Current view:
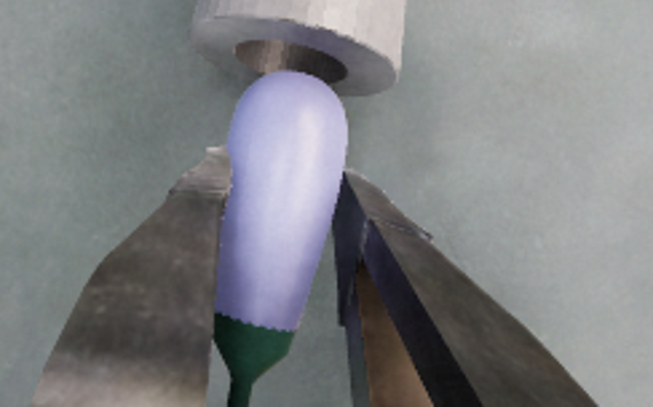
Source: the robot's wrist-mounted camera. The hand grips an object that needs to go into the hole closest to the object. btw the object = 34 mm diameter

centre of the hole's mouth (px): (289, 63)
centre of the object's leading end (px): (298, 75)
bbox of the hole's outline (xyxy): [232, 39, 348, 83]
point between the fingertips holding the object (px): (280, 164)
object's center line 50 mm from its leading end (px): (265, 260)
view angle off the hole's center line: 72°
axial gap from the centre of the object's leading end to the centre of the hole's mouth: 2.3 mm
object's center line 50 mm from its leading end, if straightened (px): (264, 259)
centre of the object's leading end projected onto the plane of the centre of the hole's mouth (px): (300, 68)
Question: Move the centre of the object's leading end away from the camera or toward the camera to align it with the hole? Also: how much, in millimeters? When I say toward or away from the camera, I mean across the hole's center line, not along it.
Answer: Hard to tell from this view: somewhere between 4.0 mm toward and 7.0 mm away. A closer look or another angle would help.
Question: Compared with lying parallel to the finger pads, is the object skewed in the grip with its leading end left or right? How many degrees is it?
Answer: right, 3°
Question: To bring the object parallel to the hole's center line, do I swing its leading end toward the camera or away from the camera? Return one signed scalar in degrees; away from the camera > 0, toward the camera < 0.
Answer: -1
